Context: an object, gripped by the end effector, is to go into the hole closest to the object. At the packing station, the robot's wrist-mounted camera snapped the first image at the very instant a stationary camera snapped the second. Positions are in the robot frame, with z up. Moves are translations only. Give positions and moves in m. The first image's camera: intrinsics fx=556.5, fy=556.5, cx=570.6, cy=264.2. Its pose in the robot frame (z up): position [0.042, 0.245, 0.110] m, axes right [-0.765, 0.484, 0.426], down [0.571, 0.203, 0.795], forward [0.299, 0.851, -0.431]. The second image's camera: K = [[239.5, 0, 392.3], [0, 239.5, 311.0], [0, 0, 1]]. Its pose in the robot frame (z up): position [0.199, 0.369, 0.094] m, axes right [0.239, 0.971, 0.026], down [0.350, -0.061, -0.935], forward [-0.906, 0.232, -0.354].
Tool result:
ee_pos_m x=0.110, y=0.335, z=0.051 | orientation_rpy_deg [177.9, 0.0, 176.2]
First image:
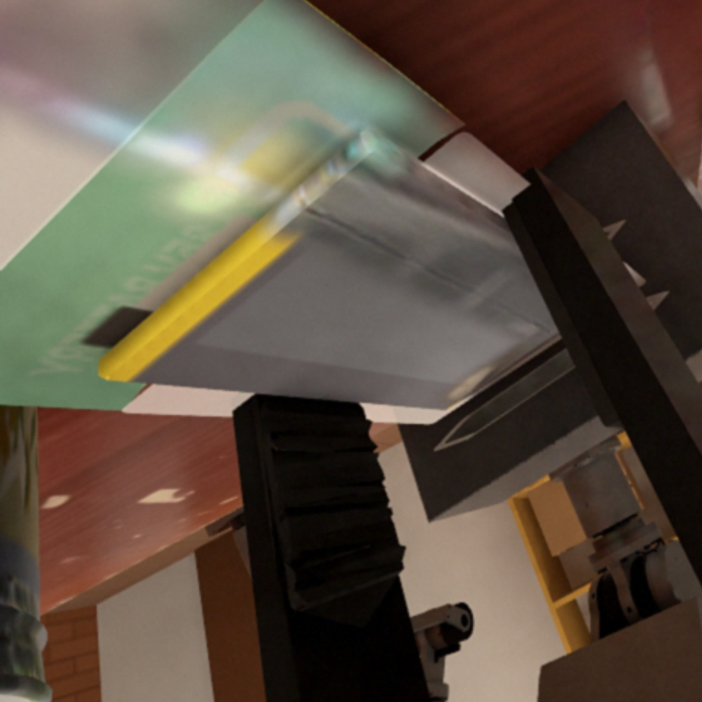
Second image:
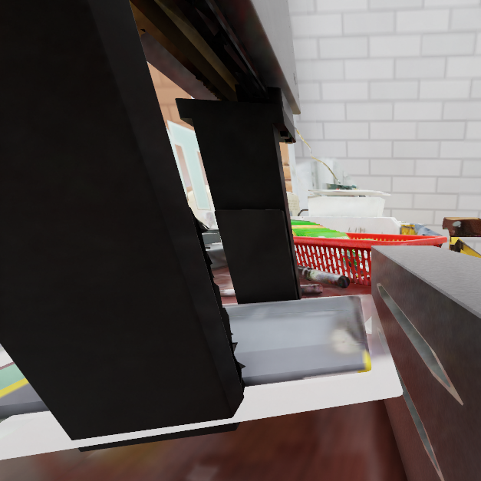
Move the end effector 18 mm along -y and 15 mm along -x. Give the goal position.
x=0.095, y=0.317, z=0.051
